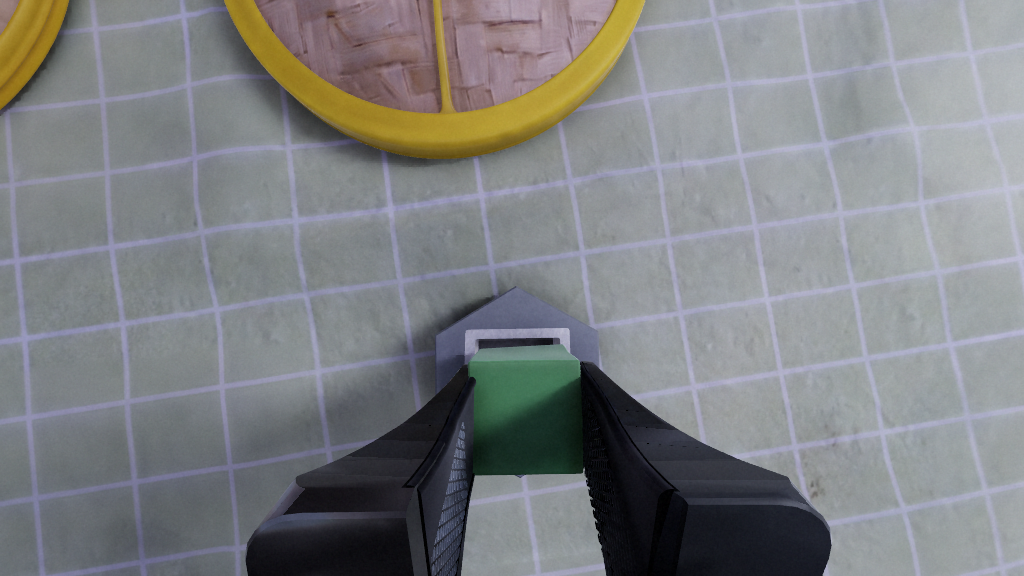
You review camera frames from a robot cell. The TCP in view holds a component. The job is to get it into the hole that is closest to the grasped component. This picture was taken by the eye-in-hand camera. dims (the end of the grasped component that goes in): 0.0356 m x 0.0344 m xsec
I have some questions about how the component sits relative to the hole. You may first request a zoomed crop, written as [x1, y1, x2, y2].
[440, 300, 610, 470]
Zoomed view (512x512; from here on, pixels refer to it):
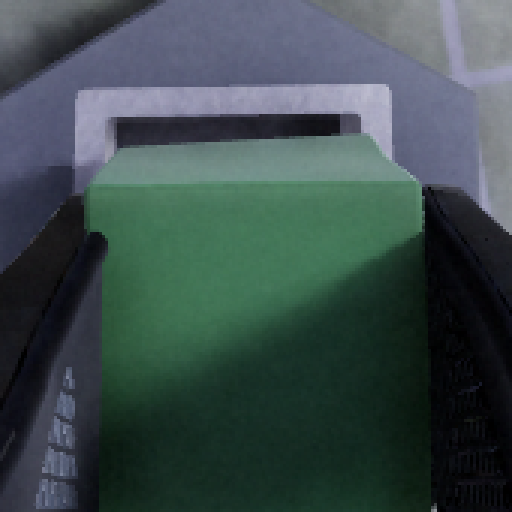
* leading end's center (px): [250, 266]
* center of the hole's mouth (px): [235, 244]
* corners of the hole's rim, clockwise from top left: [100, 117], [363, 111], [370, 370], [104, 378]
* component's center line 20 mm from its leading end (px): [254, 310]
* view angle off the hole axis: 13°
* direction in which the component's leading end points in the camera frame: [0.01, 0.05, 1.00]
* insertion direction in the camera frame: [-0.03, 0.05, 1.00]
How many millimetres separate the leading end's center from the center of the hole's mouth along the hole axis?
Hard to tell from nearly end-on: about 0 to 11 mm. A side view would help.
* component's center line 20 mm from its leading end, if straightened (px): [260, 310]
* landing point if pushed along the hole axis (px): [247, 254]
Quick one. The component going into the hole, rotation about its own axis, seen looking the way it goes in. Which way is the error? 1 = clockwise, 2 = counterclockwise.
2
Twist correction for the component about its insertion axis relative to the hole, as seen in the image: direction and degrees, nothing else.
clockwise 2°
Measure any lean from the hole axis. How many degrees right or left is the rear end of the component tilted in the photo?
2° left.
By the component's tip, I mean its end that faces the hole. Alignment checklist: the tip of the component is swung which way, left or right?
right
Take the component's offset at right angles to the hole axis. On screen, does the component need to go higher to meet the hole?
Yes
